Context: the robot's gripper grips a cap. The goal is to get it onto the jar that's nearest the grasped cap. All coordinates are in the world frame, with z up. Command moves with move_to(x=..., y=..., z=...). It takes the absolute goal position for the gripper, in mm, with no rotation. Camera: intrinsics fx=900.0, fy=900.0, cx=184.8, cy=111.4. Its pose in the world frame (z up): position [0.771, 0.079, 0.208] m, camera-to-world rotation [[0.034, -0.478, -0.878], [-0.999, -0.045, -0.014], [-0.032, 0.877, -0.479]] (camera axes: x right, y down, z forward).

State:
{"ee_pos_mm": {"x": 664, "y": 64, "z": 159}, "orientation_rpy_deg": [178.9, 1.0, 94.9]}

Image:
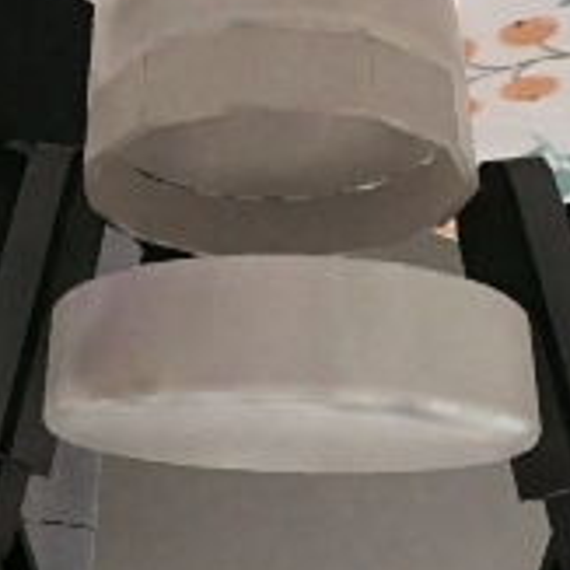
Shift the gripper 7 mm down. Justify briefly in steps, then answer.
Now at {"x": 664, "y": 64, "z": 159}
Move by {"x": 0, "y": 0, "z": -7}
x: 664 + 0 = 664
y: 64 + 0 = 64
z: 159 - 7 = 152
Final answer: move_to(x=664, y=64, z=152)
